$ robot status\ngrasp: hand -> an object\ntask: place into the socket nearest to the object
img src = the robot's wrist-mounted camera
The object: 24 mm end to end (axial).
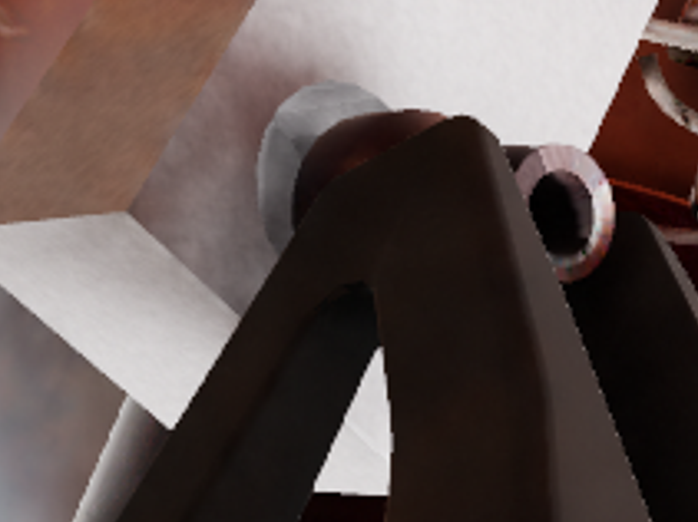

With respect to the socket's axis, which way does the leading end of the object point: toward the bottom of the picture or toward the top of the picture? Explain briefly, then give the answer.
Leading end at [365, 213]
20 mm back along its center line: [526, 218]
If it were straight, that would be at [550, 196]
The difference has a component of 19.4 px toward the bottom of the picture
At about 13.79 px/mm, that's 19.4 / 13.79 = 1.4 mm
Its back end leans asin(1.4 / 20) = 4° that way, so its leading end points toward the top of the picture
Answer: up
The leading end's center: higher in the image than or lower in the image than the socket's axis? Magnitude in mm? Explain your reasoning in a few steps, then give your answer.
Leading end at [365, 213], socket at [345, 194]
Gap along the axis ≈ 1.7 mm
Pushed straight in, it lands at [350, 214]
Its miss has a component of 20.5 px toward the bottom of the picture
Scale that way ≈ 12.34 px/mm
Offset = 20.5 / 12.34 = 1.7 mm
Answer: lower, 1.7 mm
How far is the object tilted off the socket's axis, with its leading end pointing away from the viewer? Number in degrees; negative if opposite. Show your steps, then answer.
If it were straight, the object would be seen about 43° from end-on
It's seen about 36° from end-on
Its back end leans 43 - 36 = 7° toward the viewer, so its leading end points away from the viewer
Answer: 7
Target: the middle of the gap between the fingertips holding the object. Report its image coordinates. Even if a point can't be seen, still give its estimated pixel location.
[492, 199]
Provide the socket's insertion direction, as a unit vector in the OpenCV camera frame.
[-0.71, 0.11, 0.70]
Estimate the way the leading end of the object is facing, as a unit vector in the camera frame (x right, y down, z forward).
[-0.62, 0.04, 0.79]
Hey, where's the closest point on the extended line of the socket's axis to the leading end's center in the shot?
[360, 192]
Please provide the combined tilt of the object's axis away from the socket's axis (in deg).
8°
